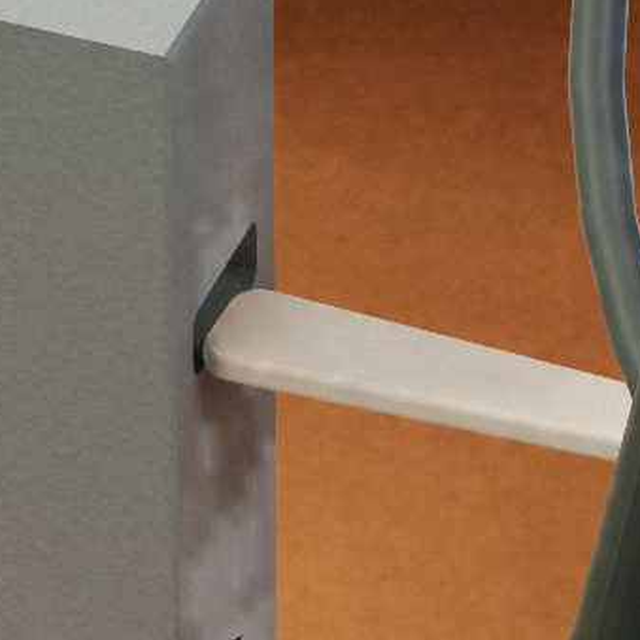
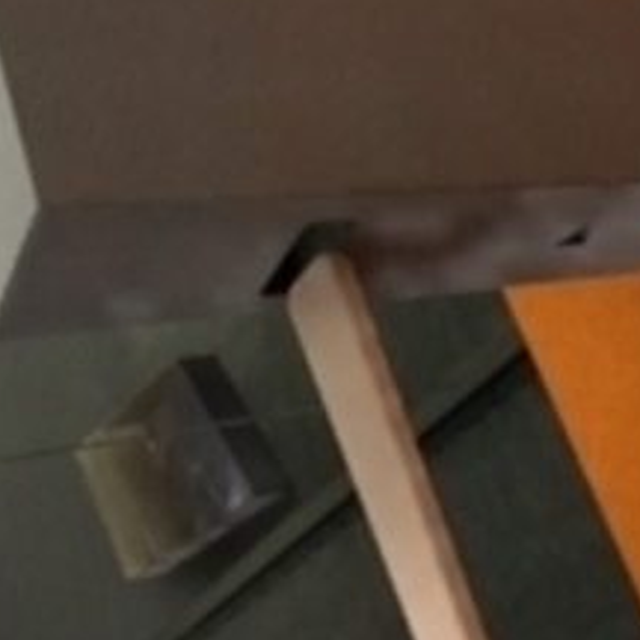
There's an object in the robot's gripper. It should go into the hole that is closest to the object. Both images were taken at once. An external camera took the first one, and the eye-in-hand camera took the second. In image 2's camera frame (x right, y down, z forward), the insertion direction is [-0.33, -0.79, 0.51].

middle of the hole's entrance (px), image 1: (225, 298)
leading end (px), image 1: (217, 327)
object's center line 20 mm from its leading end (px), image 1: (422, 376)
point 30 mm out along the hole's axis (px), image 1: (535, 371)
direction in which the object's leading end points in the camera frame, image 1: [-0.91, -0.22, 0.36]
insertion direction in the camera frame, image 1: [-0.91, -0.22, 0.34]
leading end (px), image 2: (312, 269)
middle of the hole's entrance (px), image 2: (307, 259)
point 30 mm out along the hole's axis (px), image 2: (401, 492)
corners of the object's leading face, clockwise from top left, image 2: (322, 245), (342, 245), (303, 292), (282, 293)
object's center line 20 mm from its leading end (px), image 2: (368, 418)
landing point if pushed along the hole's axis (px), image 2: (311, 268)
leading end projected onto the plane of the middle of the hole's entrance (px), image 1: (216, 327)

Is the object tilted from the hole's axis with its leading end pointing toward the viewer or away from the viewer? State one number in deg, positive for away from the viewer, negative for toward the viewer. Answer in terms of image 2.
-0.2

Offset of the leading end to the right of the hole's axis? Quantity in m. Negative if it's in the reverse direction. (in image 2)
0.0001

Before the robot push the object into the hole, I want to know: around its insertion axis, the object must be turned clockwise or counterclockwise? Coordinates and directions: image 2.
Counterclockwise

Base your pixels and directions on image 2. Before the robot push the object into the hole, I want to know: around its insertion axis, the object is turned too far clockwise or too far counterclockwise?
Too far clockwise

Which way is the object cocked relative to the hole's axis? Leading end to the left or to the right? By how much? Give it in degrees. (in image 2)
1.4° right

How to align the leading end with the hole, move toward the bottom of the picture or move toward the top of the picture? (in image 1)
up

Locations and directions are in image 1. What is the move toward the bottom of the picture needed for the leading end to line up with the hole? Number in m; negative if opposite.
-0.0028

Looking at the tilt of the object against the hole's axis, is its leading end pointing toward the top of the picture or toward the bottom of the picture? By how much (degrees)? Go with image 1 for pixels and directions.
0.1° down
